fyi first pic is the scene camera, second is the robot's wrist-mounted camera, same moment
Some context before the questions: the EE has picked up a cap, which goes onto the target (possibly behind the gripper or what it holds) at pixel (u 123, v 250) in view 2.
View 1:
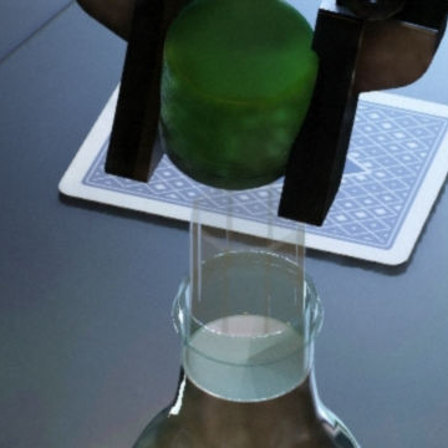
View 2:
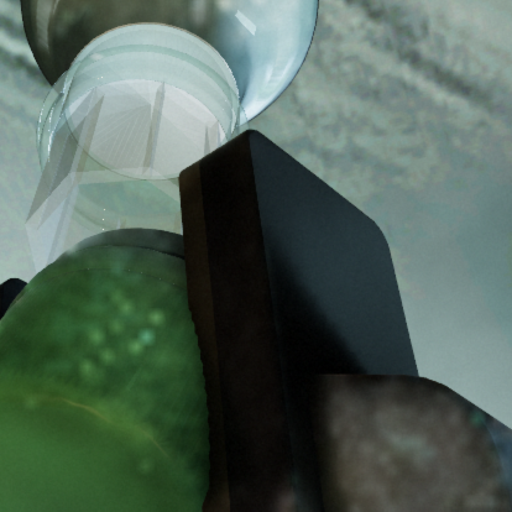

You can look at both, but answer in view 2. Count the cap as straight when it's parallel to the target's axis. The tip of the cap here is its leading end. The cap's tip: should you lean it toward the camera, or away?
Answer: toward

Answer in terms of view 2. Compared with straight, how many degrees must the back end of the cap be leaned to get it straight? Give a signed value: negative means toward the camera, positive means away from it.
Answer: +3°

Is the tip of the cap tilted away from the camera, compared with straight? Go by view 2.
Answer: Yes

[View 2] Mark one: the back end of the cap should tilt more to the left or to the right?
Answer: right

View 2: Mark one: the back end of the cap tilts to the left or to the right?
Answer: left

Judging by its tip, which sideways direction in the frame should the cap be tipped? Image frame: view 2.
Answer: Left

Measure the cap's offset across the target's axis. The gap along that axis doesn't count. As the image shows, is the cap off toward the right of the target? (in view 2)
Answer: Yes

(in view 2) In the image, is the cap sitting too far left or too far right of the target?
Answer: Right

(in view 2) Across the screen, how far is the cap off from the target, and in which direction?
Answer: 4.9 mm to the right
